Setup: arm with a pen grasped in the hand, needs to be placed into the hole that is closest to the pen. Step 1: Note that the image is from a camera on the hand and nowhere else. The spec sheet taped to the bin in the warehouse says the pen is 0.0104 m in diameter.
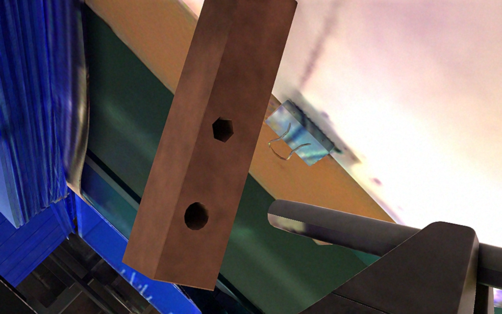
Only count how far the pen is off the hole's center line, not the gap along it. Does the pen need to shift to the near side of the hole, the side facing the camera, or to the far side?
near
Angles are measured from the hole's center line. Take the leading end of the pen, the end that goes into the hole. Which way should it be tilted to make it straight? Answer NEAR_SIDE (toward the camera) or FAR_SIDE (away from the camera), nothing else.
FAR_SIDE
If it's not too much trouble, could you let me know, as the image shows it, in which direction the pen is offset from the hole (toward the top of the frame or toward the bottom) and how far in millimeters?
Toward the top of the frame, 9.1 mm
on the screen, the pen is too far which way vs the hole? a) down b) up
b
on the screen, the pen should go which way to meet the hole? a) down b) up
a
